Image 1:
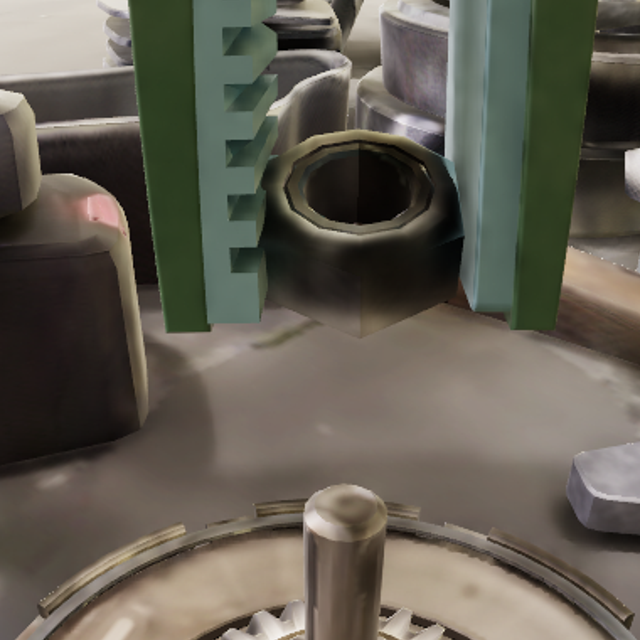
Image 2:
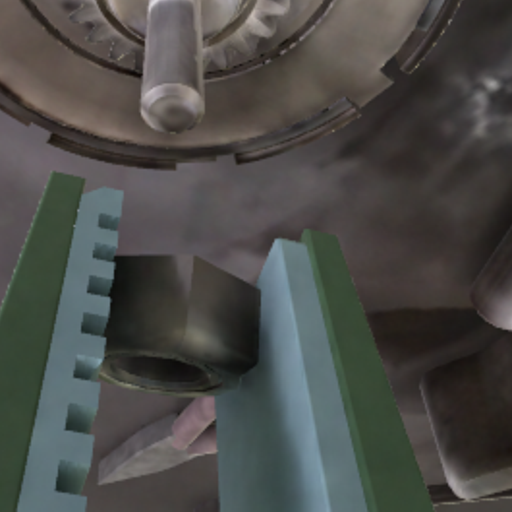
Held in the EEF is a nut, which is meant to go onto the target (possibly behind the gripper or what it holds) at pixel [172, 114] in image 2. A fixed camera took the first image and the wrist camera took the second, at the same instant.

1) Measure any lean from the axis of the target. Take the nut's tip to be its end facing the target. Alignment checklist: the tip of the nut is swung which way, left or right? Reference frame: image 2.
right
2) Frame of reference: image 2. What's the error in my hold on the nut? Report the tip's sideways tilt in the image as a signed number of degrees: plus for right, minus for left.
6°
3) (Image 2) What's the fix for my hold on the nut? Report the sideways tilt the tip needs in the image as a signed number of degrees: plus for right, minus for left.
-6°
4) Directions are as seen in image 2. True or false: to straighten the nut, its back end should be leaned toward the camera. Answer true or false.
true
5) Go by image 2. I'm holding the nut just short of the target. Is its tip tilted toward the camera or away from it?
Toward the camera.
